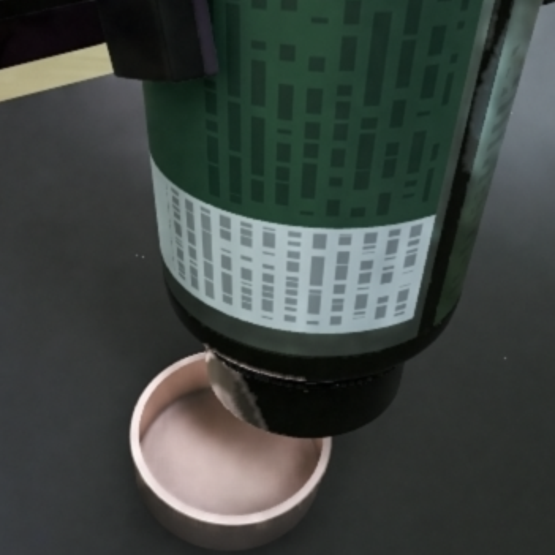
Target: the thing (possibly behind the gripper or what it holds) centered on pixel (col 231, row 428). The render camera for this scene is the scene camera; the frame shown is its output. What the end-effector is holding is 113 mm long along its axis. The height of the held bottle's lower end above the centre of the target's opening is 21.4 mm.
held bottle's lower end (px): (303, 363)
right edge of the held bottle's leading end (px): (400, 372)
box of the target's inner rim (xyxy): [138, 355, 322, 516]
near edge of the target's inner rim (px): (215, 515)
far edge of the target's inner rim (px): (245, 356)
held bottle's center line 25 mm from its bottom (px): (309, 283)
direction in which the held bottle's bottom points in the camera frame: [-0.01, 0.74, 0.67]
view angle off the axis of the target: 31°
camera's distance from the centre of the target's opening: 17.6 cm
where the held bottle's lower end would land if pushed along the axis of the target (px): (293, 410)
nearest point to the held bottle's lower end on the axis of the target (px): (236, 382)
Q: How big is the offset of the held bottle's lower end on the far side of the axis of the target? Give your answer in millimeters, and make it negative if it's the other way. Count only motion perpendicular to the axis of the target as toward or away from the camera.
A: +8.8
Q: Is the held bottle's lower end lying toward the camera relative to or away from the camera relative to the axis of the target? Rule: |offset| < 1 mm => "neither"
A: away
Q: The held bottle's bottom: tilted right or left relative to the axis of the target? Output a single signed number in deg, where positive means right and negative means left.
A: +5
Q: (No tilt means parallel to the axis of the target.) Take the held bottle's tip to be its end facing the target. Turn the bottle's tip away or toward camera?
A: away
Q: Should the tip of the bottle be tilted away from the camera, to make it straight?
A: Yes
